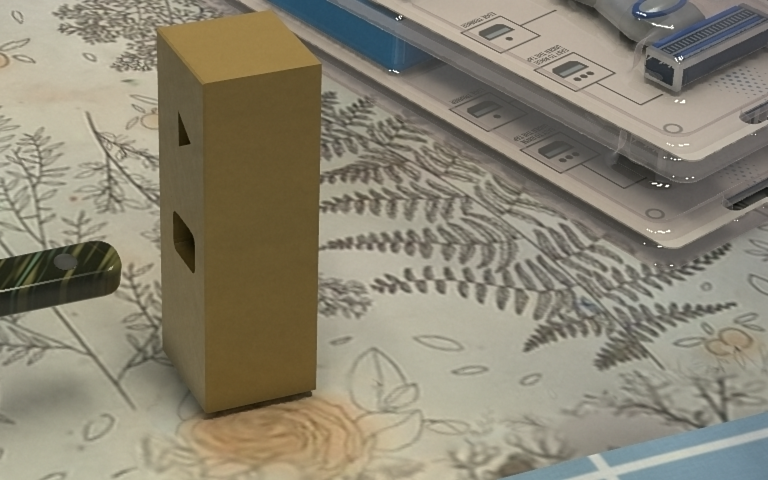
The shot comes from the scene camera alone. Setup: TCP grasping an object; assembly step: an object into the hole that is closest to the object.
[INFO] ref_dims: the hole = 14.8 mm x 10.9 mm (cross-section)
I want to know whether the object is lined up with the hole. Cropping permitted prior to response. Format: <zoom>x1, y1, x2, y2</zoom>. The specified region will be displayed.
<zoom>0, 70, 340, 410</zoom>
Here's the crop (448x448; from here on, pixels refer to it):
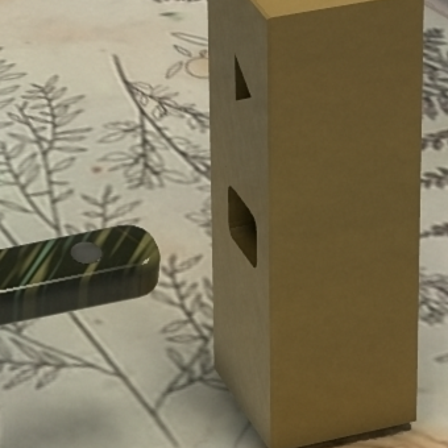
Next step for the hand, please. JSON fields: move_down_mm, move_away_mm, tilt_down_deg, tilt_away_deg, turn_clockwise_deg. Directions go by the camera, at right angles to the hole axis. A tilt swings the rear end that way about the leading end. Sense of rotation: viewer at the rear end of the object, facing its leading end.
{"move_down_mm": -2.3, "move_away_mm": 0.7, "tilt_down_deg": 0, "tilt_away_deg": 1, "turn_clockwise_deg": -14}
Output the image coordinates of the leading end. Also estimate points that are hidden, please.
[155, 256]
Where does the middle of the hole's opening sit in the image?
[242, 226]
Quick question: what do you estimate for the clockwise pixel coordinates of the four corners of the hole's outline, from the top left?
[227, 180], [256, 219], [257, 272], [228, 233]
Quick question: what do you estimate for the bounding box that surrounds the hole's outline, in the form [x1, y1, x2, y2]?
[227, 180, 257, 272]
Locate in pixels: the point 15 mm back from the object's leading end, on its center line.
[74, 272]
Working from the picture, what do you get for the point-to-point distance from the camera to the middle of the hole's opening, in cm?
59.4 cm
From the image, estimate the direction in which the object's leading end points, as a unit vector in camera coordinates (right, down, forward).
[0.91, -0.19, 0.38]
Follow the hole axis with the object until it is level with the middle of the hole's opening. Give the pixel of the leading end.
[245, 238]
